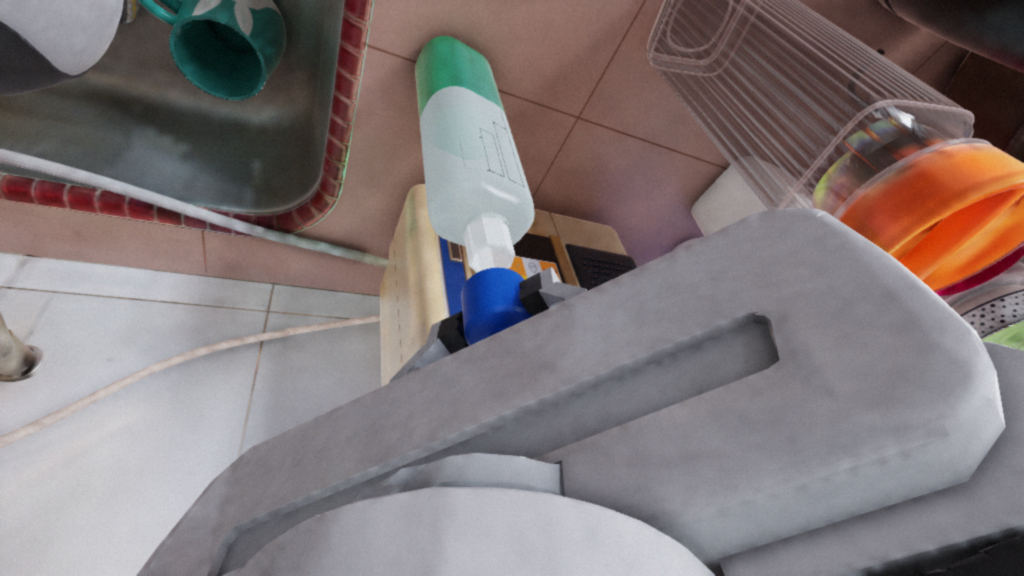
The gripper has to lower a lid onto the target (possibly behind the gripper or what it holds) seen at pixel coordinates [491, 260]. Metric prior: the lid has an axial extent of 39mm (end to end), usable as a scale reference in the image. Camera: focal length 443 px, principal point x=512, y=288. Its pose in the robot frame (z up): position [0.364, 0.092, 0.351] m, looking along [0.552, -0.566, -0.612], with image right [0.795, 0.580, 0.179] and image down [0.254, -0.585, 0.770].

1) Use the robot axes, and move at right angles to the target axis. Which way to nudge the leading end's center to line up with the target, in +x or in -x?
+x

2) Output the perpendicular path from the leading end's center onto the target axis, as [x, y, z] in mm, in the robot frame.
[9.9, -8.5, 0.0]

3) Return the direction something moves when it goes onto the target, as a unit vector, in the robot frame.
[0.00, 0.00, -1.00]

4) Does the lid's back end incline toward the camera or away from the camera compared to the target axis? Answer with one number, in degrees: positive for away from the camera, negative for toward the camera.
-10

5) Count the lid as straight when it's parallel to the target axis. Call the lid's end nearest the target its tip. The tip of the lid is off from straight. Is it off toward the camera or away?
away

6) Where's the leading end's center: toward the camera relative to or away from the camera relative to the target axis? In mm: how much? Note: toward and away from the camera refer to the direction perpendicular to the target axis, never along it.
12.9 mm toward

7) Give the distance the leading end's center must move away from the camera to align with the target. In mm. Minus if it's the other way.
12.9

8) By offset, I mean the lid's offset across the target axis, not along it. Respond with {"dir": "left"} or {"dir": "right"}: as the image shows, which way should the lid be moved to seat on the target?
{"dir": "right"}

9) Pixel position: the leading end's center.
x=494, y=292

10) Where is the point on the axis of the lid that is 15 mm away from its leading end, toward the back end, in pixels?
x=498, y=317

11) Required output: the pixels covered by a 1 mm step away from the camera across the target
1.3

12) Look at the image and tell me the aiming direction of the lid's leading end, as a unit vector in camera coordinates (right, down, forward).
[-0.14, -0.66, 0.74]

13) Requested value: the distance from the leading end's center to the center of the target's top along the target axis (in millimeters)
30.2

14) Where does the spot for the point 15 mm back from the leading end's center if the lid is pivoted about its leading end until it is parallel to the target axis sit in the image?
x=500, y=320

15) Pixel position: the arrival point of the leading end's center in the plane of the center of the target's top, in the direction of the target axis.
x=484, y=243
